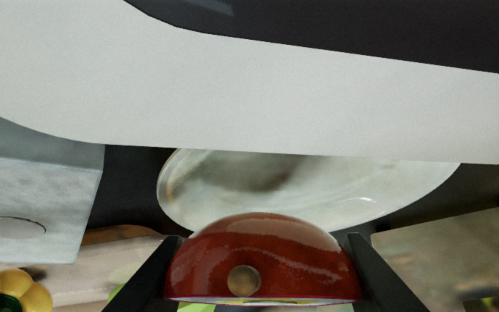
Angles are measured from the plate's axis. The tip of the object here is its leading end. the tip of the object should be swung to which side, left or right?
left
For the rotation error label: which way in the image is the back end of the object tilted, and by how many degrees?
Left, 8°
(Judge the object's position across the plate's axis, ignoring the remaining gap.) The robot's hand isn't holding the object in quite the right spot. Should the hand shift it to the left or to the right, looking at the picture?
It should shift it to the right.
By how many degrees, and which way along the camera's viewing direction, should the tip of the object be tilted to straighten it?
5° away from the camera
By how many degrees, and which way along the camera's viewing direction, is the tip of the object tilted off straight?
5° toward the camera
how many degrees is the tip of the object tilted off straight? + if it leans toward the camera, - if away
+5°
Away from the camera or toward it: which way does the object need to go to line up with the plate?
away
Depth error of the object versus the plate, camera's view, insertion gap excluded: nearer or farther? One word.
nearer
